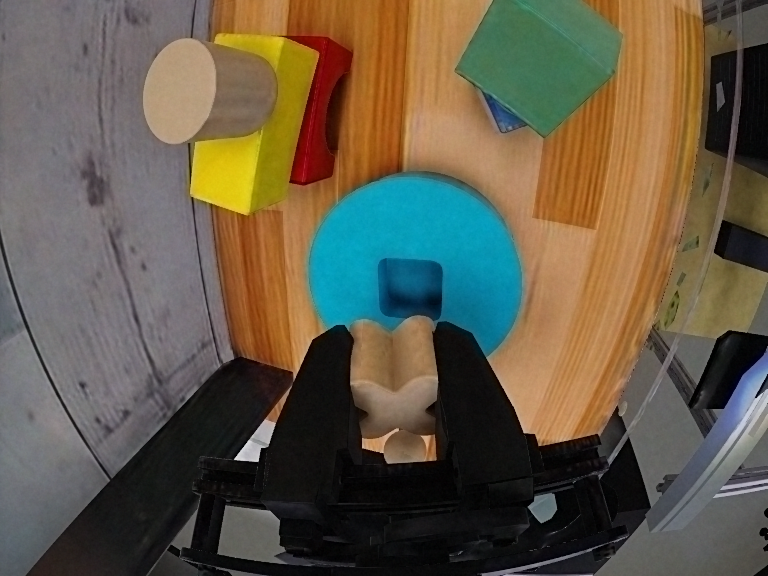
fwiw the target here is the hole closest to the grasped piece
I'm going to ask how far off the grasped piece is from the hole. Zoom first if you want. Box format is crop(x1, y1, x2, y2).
crop(280, 200, 510, 430)
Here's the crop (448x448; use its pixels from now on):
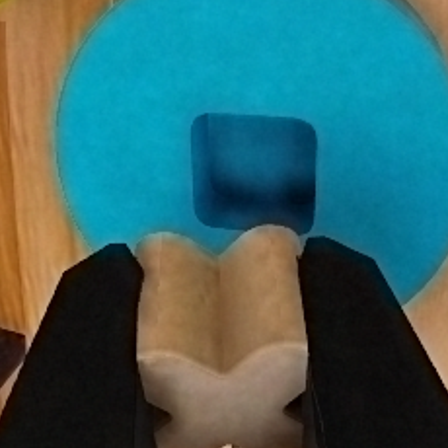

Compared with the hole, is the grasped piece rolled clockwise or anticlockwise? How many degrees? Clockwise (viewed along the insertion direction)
anticlockwise, 2 degrees

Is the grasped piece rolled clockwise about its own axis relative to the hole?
no

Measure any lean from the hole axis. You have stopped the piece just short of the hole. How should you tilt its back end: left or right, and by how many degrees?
Left, 17°

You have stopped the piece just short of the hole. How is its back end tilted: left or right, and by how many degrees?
Right, 17°

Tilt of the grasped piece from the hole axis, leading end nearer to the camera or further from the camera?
nearer

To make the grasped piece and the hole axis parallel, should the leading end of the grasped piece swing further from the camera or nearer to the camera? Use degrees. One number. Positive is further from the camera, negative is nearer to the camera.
3

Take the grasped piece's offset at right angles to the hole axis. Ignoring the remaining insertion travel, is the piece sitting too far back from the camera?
Yes.

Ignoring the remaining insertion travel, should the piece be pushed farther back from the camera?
No.
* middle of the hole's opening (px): (253, 175)
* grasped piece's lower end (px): (220, 291)
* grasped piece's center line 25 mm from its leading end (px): (226, 414)
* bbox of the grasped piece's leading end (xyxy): [129, 221, 299, 350]
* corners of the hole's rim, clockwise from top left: (189, 111), (317, 118), (313, 237), (194, 227)
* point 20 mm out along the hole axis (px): (233, 220)
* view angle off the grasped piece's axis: 43 degrees
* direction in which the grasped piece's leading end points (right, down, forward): [-0.01, -0.54, 0.84]
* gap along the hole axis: 38 mm
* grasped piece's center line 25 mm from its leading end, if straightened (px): (179, 393)
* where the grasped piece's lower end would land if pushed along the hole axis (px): (260, 190)
